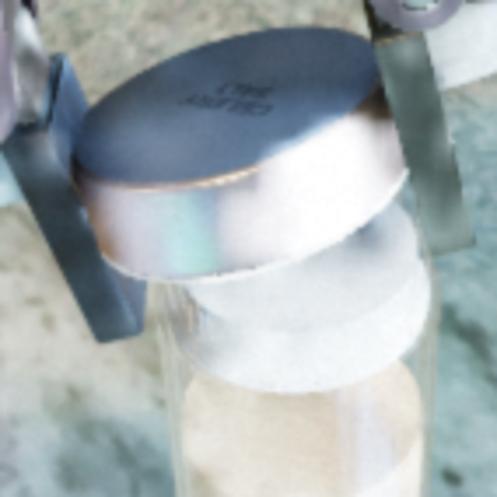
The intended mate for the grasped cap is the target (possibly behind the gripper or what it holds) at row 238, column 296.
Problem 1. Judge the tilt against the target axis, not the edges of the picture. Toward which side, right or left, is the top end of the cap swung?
left
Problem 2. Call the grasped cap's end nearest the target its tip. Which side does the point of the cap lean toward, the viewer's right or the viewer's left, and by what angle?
The viewer's right, 13°
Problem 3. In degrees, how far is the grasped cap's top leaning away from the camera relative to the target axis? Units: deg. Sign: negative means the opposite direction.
+8
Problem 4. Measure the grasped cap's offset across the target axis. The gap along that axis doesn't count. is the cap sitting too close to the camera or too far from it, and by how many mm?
too close to the camera, 5.6 mm
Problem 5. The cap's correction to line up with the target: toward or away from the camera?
Away
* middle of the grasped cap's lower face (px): (253, 187)
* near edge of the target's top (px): (302, 334)
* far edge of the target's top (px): (290, 158)
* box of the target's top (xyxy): [162, 158, 429, 333]
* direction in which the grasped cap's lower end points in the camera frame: [0.23, 0.87, 0.43]
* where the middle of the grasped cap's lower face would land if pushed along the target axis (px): (258, 265)
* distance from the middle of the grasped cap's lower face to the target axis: 8.0 mm
